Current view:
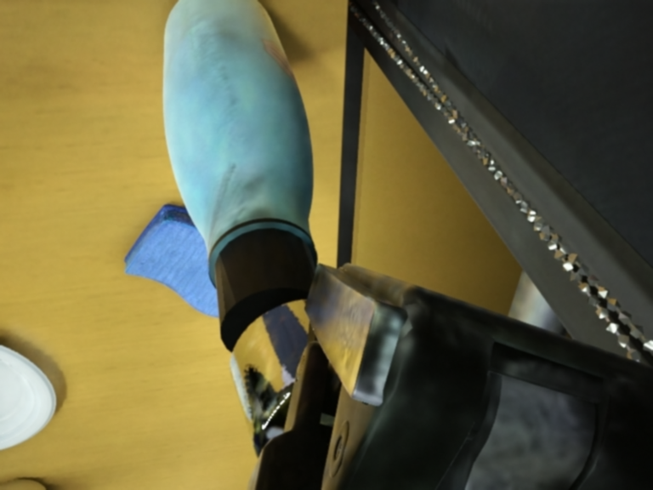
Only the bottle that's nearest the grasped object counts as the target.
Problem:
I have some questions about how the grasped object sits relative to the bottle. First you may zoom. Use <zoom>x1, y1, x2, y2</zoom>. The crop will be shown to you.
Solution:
<zoom>100, 180, 410, 490</zoom>
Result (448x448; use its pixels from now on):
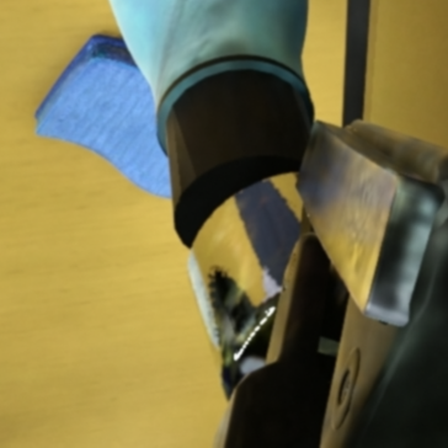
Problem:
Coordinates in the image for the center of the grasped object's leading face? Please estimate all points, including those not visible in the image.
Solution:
[283, 253]
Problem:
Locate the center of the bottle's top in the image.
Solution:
[253, 213]
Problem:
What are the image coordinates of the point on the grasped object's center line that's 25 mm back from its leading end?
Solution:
[326, 342]
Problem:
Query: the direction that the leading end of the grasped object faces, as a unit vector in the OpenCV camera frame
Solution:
[-0.35, -0.47, 0.81]
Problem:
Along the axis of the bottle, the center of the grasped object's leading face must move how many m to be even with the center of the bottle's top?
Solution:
0.0124 m
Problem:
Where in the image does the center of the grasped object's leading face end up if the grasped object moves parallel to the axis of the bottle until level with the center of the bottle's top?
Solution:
[273, 207]
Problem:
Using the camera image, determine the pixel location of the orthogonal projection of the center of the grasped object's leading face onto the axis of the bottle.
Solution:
[262, 259]
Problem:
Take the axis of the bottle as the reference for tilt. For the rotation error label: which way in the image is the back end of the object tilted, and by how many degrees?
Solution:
Right, 9.1°
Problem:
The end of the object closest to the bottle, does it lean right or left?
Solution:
It leans left.
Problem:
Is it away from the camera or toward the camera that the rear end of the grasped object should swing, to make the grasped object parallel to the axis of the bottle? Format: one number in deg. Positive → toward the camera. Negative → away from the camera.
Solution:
-8.2
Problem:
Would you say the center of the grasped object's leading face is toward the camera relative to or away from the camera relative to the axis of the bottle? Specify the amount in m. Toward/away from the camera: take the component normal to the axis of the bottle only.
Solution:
toward, 0.0005 m
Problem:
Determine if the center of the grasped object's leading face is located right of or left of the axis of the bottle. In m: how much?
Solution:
right, 0.0043 m
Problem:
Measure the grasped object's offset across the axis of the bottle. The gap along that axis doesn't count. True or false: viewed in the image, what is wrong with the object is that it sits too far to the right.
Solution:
True
